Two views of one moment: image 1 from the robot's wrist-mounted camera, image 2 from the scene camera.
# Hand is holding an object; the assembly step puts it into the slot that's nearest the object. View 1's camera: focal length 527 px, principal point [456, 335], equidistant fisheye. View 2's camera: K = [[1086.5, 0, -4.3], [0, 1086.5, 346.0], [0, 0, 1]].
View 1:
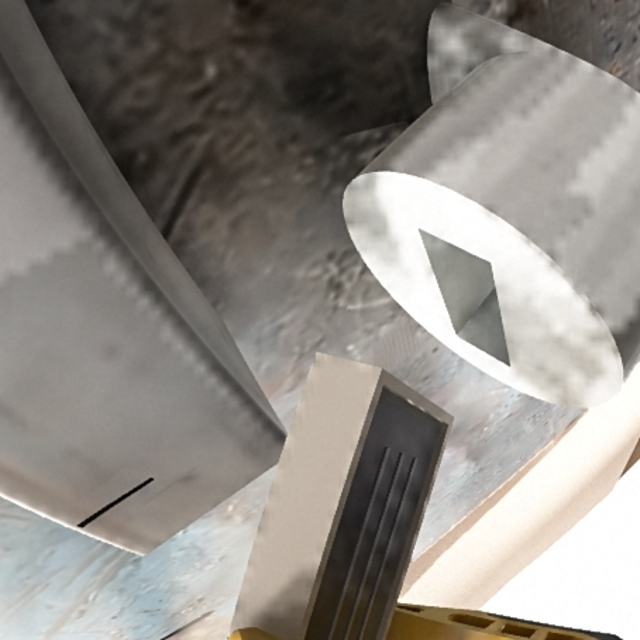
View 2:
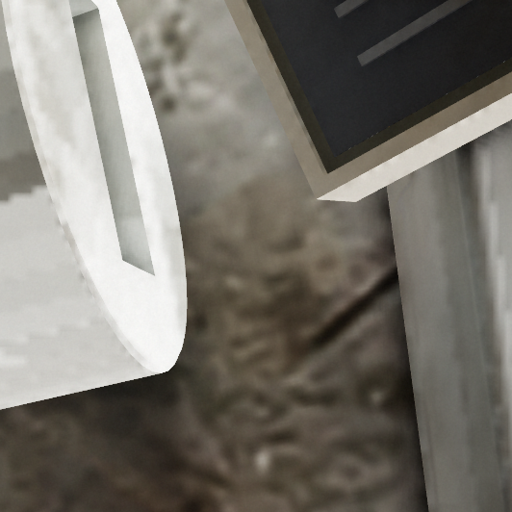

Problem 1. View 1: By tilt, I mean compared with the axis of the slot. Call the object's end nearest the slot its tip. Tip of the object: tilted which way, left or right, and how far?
20° to the left
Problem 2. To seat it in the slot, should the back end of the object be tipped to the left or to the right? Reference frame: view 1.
left
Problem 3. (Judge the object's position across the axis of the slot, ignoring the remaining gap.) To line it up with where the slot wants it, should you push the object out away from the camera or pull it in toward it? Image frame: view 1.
Pull in
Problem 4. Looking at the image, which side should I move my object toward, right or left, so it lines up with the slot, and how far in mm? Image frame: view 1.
Right, 1.7 mm
